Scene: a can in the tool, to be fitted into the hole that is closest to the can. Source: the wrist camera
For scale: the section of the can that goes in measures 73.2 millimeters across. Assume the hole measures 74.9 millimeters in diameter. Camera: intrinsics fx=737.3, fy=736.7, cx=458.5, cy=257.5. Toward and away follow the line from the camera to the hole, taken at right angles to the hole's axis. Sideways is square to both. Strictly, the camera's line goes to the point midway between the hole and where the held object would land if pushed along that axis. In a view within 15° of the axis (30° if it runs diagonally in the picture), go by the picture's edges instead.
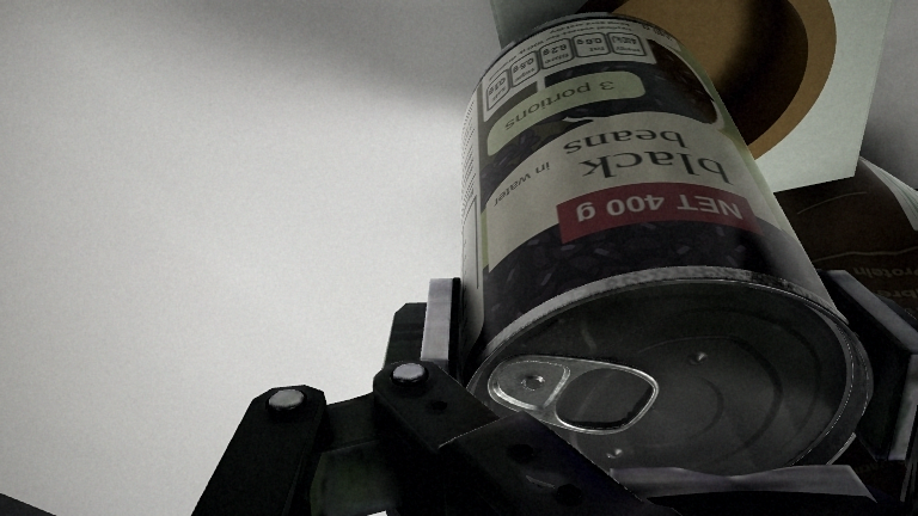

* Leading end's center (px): (584,130)
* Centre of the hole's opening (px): (681,88)
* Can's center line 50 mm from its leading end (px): (610,236)
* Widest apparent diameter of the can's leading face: 250 px
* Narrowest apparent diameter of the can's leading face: 209 px
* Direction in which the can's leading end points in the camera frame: [0.00, -0.65, 0.76]
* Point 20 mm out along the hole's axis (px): (697,131)
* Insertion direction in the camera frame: [-0.05, -0.77, 0.64]
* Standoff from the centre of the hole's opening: 15.9 mm
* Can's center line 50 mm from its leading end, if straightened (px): (616,260)
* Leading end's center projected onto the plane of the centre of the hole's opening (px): (576,96)
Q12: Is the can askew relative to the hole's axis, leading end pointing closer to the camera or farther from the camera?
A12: Farther
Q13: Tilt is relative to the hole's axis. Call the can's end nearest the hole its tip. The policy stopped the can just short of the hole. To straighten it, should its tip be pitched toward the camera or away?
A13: Its tip should be pitched toward the camera.
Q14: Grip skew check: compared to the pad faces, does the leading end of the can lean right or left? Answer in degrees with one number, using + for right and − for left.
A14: -0.2
